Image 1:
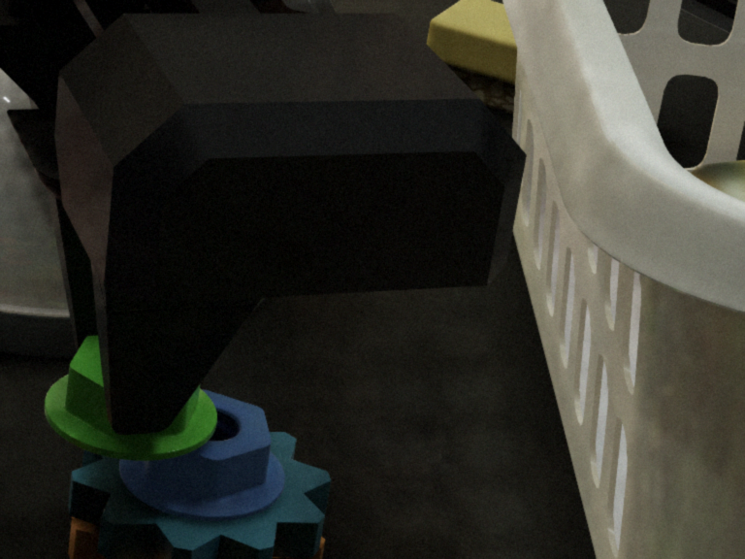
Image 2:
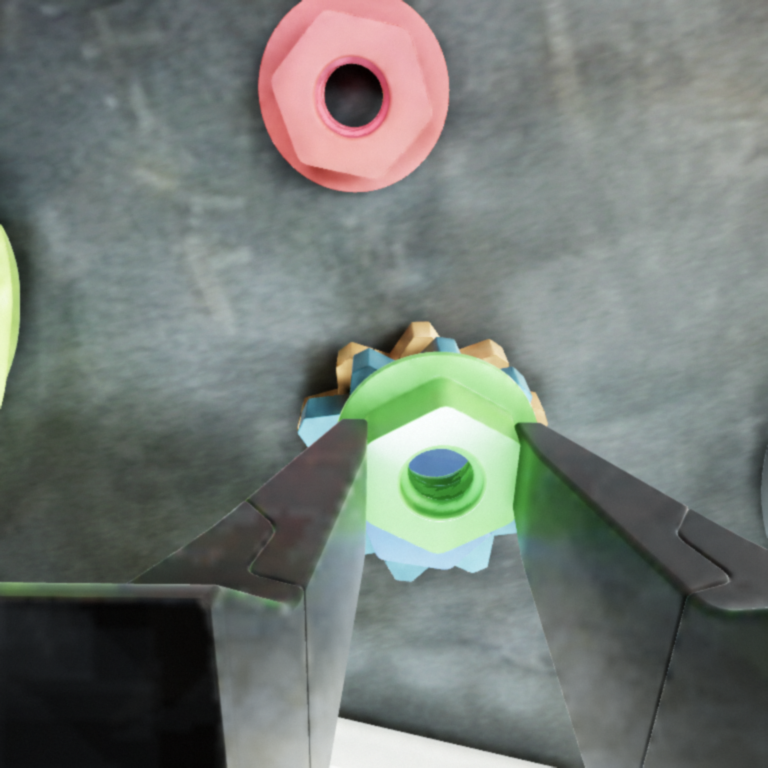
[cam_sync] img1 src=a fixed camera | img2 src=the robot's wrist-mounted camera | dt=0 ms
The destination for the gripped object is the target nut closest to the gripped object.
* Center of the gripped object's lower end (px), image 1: [130, 415]
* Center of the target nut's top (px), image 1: [208, 423]
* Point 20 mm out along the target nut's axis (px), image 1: [220, 336]
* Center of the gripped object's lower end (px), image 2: [435, 443]
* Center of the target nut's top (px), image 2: [428, 513]
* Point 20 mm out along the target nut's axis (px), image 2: [436, 590]
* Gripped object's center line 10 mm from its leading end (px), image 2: [440, 476]
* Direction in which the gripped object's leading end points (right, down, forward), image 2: [-0.01, -0.43, 0.90]
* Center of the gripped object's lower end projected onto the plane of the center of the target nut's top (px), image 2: [434, 435]
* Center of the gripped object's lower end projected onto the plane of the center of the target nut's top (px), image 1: [129, 427]
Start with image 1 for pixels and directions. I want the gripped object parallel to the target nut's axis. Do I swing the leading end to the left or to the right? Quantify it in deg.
0.2° right
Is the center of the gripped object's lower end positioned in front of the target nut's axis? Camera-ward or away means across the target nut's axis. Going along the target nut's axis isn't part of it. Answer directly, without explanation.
Yes
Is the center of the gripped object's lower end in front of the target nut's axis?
Yes
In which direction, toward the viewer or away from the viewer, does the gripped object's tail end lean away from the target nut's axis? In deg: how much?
0.2° away
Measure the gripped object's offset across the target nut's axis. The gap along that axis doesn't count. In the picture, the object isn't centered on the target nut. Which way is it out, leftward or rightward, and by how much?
Leftward, 15.5 mm
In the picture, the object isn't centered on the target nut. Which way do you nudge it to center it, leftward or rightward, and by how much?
Rightward, 15.5 mm
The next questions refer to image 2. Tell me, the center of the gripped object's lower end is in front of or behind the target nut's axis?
In front
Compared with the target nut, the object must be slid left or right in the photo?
Left
